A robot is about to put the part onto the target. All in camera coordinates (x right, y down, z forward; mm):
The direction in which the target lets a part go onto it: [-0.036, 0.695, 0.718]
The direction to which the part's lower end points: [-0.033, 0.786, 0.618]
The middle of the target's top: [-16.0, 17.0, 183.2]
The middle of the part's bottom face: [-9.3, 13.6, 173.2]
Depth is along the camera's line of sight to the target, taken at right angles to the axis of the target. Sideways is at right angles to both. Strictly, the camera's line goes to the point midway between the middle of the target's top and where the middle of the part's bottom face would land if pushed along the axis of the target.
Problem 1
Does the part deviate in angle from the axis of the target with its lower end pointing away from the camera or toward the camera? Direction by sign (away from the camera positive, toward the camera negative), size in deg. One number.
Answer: -7.8
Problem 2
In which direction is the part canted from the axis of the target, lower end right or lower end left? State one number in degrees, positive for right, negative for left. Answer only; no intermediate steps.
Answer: -0.4
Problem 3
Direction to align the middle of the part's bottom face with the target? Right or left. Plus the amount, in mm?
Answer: left, 6.0 mm
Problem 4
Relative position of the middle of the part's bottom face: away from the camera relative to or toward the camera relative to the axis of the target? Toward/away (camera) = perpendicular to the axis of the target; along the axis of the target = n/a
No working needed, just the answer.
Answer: toward
